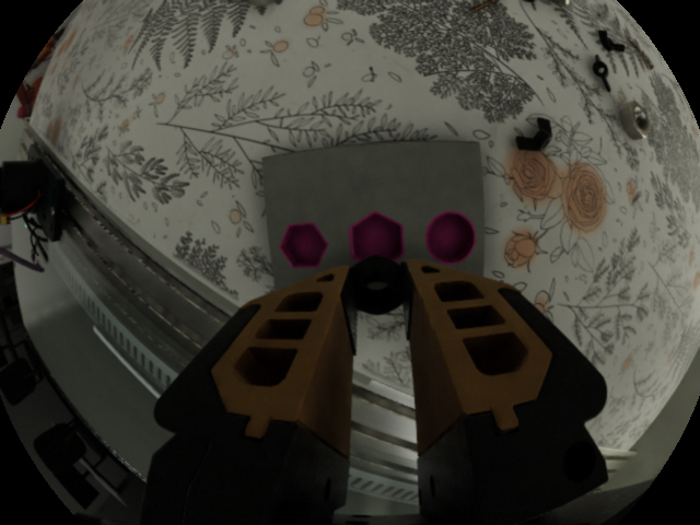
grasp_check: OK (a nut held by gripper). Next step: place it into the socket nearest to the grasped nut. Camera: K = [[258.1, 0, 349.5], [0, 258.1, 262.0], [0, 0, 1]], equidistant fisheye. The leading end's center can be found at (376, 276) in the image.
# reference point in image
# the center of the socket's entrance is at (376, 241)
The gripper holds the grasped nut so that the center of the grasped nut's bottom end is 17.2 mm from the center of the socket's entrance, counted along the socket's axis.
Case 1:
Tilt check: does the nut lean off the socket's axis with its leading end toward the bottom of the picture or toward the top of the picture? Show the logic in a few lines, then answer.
Leading end at (376, 276)
10 mm back along its center line: (377, 295)
If it were straight, that would be at (375, 285)
The difference has a component of 10.7 px toward the bottom of the picture
At about 2.93 px/mm, that's 10.7 / 2.93 = 3.7 mm
Its tail end leans asin(3.7 / 10) = 22° that way, so its leading end points toward the top of the picture
=> Up
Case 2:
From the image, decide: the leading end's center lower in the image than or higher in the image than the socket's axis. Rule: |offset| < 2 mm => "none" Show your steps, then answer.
Leading end at (376, 276), socket at (376, 241)
Gap along the axis ≈ 17.2 mm
Pushed straight in, it lands at (376, 265)
Its miss has a component of 24.5 px toward the bottom of the picture
Scale that way ≈ 2.36 px/mm
Offset = 24.5 / 2.36 = 10.4 mm
=> Lower
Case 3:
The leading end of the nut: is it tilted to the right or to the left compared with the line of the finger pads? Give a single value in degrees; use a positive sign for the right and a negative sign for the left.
0
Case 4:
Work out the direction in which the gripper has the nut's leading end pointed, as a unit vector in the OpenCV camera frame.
[0.05, -0.56, 0.83]
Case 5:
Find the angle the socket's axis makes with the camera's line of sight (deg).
8
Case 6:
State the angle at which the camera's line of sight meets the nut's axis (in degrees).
37
